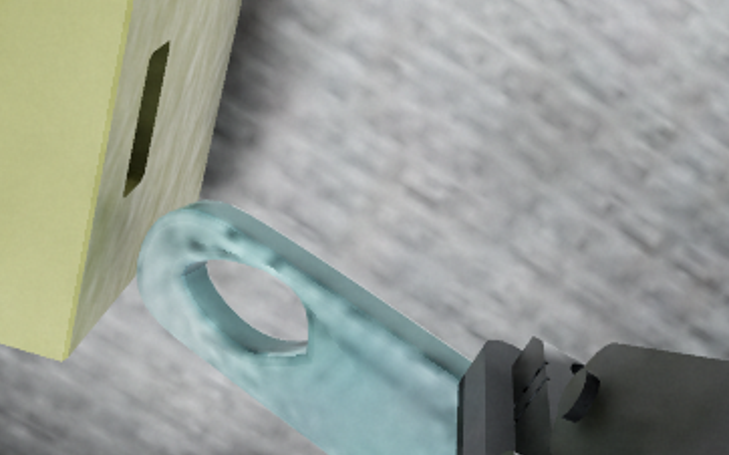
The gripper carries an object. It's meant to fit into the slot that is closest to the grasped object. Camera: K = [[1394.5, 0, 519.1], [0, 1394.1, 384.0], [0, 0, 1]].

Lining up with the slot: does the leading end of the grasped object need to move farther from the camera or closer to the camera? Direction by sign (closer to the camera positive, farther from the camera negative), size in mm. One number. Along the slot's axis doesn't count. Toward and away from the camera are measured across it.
2.6
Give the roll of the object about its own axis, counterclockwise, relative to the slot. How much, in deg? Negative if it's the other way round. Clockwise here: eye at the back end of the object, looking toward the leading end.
-2
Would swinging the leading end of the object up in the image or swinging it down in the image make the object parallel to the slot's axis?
Down
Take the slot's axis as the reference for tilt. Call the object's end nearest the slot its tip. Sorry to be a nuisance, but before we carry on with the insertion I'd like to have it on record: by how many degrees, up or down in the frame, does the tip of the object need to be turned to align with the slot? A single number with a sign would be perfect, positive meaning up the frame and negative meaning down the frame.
-18°
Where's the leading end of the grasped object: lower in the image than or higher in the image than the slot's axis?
Lower
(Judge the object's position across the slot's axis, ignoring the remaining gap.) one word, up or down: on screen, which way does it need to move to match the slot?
up
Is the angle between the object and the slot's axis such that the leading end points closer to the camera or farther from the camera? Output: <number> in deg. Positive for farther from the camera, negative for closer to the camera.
7
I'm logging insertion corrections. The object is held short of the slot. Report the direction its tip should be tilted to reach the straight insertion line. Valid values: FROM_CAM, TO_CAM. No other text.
TO_CAM
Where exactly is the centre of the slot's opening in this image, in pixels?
(146, 119)
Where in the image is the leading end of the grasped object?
(156, 232)
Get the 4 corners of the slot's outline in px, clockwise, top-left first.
(150, 54), (171, 38), (143, 179), (121, 201)
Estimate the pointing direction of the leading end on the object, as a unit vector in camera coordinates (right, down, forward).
[-0.81, -0.58, 0.02]
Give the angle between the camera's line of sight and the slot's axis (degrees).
78°
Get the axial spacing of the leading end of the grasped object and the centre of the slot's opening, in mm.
4.8 mm
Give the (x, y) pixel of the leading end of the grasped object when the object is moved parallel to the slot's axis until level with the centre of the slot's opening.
(121, 221)
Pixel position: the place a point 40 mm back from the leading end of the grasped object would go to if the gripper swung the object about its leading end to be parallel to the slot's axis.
(436, 317)
